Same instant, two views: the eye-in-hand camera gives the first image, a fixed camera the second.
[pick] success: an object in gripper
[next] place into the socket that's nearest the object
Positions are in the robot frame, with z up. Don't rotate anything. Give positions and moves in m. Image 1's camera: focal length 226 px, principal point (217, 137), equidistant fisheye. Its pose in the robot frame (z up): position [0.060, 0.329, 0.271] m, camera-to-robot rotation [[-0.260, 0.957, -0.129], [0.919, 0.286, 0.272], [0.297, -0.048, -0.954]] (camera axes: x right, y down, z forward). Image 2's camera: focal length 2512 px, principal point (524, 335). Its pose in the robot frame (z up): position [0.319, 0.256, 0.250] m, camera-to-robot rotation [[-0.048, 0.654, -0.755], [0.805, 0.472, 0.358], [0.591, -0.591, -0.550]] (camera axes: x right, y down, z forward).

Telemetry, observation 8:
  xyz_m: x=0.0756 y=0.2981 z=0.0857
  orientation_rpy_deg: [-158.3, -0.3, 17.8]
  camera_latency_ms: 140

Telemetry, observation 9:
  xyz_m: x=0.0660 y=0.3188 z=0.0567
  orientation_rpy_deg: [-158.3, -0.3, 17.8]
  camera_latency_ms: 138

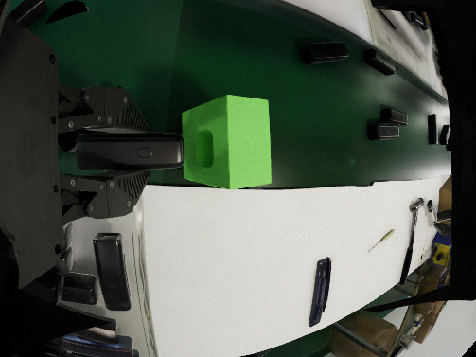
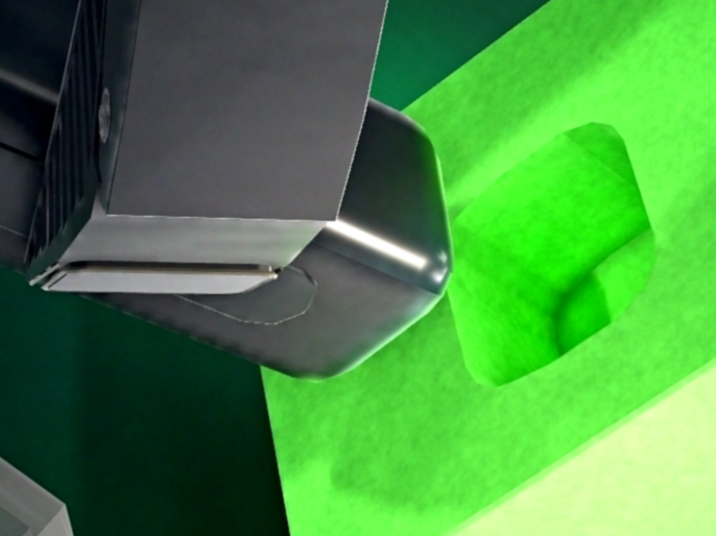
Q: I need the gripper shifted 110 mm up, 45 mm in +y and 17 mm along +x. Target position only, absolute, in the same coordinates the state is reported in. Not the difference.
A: x=0.0830 y=0.3638 z=0.1667

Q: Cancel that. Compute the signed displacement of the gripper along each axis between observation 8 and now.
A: x=-0.0096 y=0.0207 z=-0.0290

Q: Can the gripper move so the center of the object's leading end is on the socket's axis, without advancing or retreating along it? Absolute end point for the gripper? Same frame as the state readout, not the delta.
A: x=0.0646 y=0.3223 z=0.0714
